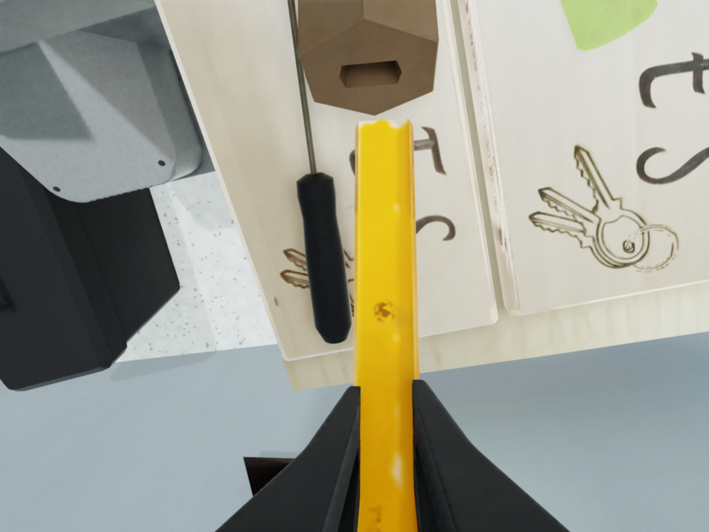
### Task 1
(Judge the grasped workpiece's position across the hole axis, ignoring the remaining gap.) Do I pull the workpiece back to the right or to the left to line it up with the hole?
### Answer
left

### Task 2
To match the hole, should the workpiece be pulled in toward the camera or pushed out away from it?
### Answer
Pushed out

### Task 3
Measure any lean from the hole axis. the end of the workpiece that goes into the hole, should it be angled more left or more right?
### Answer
left

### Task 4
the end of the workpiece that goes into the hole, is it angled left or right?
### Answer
right

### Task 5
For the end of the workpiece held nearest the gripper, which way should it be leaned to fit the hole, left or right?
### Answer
right
